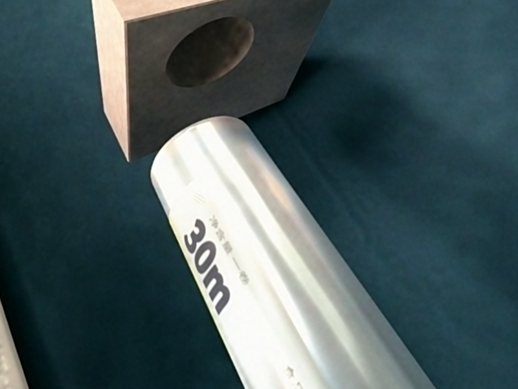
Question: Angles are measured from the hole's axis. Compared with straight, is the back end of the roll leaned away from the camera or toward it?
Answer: Toward the camera
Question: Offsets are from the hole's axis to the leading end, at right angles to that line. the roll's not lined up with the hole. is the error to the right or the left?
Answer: to the left
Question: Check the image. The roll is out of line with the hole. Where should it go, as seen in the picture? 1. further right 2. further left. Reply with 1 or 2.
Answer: 1
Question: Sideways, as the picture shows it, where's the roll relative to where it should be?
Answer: Too far left
